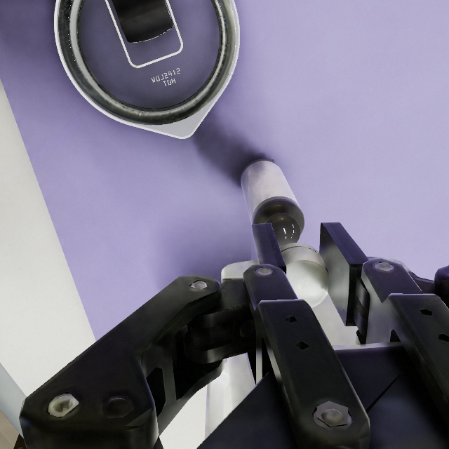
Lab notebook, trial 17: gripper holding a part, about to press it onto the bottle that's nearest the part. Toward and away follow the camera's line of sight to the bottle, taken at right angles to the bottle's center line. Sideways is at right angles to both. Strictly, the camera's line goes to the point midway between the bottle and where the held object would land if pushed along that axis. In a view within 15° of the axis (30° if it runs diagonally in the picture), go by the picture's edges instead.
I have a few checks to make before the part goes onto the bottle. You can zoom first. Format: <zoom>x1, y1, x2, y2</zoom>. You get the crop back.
<zoom>230, 150, 370, 290</zoom>
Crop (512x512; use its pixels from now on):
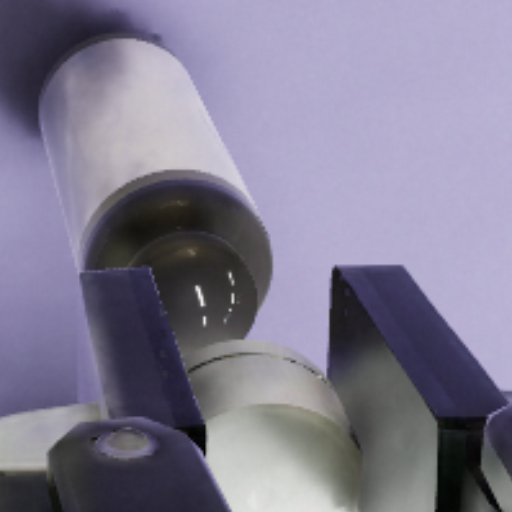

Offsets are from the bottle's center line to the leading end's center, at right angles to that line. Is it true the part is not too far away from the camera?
Yes

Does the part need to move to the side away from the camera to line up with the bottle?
Yes

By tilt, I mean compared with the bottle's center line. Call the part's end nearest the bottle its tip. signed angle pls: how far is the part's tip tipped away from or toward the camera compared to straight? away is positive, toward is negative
+4°

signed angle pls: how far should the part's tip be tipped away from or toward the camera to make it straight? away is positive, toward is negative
-4°

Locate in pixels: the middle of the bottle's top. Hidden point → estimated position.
(191, 308)

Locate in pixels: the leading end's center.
(236, 432)

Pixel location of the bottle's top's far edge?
(211, 362)

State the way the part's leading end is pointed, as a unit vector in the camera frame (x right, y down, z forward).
[-0.04, -0.40, 0.92]

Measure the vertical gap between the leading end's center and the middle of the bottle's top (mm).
30.2 mm

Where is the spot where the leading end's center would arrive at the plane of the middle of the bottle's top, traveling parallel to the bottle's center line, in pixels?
(187, 296)

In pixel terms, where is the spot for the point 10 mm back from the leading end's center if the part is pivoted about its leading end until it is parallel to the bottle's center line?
(257, 486)
